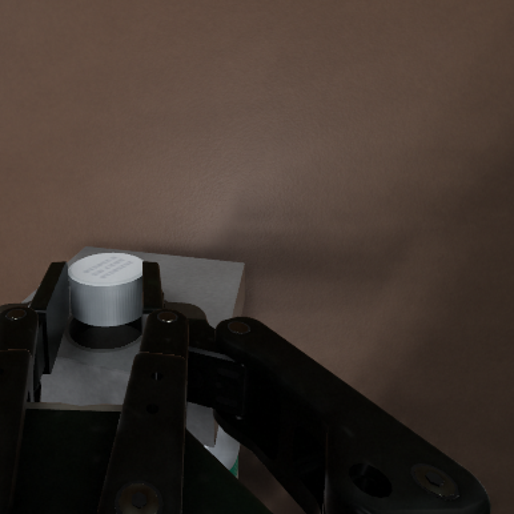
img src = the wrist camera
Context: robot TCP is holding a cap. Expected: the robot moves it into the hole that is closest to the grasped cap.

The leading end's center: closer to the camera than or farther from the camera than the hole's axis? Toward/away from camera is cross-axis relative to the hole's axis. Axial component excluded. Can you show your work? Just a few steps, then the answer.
Leading end at (109, 305), hole at (107, 324)
Gap along the axis ≈ 10.1 mm
Pushed straight in, it lands at (111, 328)
Its miss has a component of 4.6 px closer to the camera
Scale that way ≈ 1.48 px/mm
Offset = 4.6 / 1.48 = 3.1 mm
Answer: Closer
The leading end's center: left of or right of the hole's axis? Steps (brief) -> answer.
Leading end at (109, 305), hole at (107, 324)
Gap along the axis ≈ 10.1 mm
Pushed straight in, it lands at (111, 328)
Its miss has a component of 3.8 px right
Scale that way ≈ 2.54 px/mm
Offset = 3.8 / 2.54 = 1.5 mm
Answer: Right
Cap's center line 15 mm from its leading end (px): (107, 268)
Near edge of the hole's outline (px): (109, 349)
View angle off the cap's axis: 62°
